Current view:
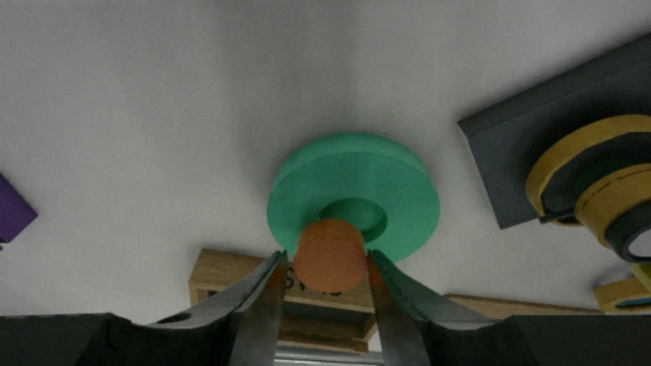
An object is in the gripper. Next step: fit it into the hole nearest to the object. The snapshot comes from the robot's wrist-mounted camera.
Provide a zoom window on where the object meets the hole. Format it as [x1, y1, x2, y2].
[270, 150, 460, 340]
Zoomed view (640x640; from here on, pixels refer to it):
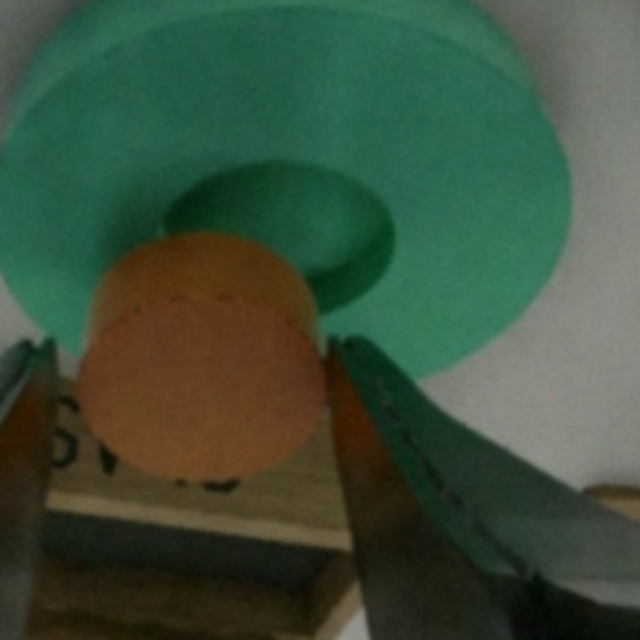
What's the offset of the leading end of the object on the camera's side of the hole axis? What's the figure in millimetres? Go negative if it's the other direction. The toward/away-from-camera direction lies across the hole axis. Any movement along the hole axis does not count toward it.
-8.4
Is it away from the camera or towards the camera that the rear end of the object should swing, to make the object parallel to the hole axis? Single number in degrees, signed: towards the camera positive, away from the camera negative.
-11
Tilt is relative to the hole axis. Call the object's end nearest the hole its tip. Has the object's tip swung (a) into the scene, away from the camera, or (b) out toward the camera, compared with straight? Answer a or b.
a
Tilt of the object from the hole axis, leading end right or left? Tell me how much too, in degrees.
1° left
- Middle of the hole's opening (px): (275, 247)
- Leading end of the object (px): (202, 325)
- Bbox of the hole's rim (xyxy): [157, 161, 396, 322]
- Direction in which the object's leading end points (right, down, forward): [0.01, -0.48, 0.88]
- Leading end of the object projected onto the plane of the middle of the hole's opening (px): (203, 284)
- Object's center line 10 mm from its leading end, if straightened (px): (201, 379)
